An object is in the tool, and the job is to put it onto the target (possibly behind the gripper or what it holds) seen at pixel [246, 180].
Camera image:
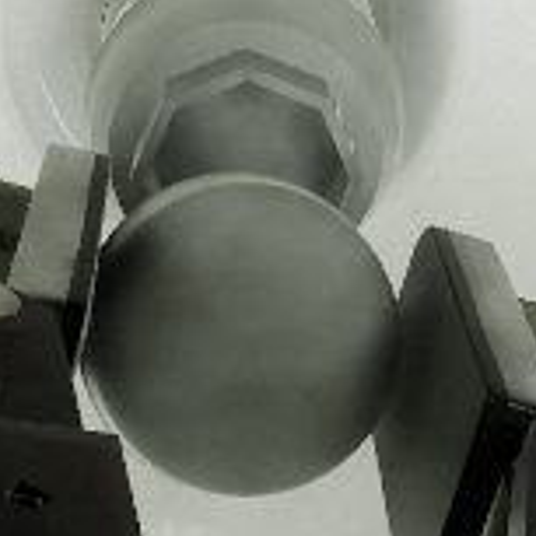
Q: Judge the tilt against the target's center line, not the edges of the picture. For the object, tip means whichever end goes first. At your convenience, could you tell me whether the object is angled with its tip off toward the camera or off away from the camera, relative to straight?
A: Away

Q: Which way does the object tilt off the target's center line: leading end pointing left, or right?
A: left

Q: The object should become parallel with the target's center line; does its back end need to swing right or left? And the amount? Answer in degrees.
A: 6 degrees left

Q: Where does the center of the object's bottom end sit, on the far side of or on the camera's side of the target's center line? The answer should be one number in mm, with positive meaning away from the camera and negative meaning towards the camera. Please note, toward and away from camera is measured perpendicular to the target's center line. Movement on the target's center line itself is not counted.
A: 8.2

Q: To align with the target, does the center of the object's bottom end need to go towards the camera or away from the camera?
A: towards
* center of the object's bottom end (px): (236, 332)
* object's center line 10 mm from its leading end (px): (248, 339)
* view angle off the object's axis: 7 degrees
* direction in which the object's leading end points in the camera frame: [-0.06, 0.07, 1.00]
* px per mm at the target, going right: 9.3
